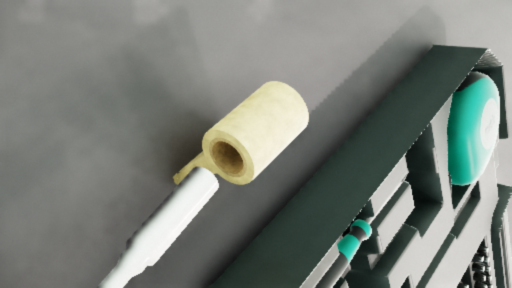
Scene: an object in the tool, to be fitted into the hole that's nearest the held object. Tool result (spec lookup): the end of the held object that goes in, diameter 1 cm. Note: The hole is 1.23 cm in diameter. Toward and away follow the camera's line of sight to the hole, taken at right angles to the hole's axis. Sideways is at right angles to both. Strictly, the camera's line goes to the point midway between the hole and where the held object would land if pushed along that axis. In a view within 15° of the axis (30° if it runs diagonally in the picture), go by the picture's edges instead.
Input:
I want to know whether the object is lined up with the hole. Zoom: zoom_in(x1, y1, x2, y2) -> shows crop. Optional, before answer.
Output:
zoom_in(90, 100, 270, 280)
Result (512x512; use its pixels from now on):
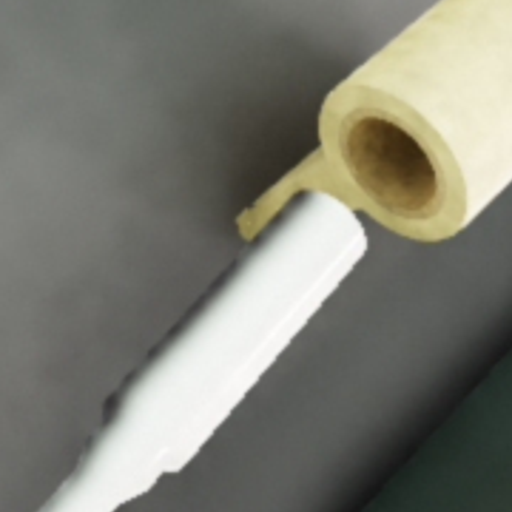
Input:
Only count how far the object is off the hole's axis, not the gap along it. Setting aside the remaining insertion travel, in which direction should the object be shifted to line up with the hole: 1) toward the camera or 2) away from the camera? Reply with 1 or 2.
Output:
1
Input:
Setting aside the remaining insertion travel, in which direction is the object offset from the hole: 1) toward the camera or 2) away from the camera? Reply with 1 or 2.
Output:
2
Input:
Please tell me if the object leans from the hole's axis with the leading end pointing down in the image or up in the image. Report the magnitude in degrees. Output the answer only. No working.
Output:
6° up
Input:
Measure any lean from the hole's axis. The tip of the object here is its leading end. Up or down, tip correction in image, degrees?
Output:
Down 6°
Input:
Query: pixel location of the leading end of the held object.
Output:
(327, 224)
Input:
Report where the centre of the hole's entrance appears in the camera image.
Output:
(391, 164)
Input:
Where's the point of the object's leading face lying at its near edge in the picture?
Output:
(346, 207)
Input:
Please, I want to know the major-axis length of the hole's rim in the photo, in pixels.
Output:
111
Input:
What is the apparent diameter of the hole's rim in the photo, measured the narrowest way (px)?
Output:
65
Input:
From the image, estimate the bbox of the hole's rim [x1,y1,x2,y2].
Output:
[348, 117, 436, 210]
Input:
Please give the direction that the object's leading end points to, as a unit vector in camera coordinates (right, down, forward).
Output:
[0.50, -0.60, 0.62]
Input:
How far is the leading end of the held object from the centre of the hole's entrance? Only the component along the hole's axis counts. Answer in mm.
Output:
9.8 mm
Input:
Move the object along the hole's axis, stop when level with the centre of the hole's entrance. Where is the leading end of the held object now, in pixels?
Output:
(382, 174)
